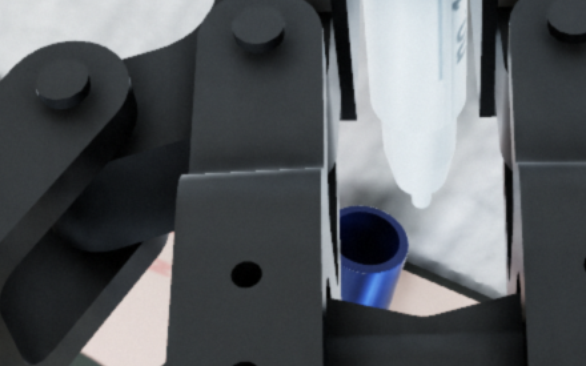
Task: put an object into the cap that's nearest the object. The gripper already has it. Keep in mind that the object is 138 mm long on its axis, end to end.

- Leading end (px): [421, 200]
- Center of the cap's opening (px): [365, 238]
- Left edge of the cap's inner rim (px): [331, 228]
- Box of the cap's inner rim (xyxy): [331, 211, 399, 265]
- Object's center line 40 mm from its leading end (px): [416, 33]
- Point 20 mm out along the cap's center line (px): [388, 155]
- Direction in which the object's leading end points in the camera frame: [0.03, 0.62, 0.79]
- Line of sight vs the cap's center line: 42.1 degrees
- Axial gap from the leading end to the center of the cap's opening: 15 mm
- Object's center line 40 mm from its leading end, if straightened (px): [481, 8]
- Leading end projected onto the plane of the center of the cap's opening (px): [403, 259]
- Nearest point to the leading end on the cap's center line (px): [382, 178]

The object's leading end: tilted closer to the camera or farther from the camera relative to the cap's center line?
Farther

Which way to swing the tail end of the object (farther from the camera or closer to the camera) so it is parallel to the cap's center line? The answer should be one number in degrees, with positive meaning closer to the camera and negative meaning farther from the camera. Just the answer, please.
-10.9

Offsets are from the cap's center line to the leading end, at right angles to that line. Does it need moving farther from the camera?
Yes.

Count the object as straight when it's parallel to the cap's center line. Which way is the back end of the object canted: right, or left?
It's canted left.

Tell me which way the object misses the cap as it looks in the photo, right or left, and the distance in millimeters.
Right, 7 millimeters
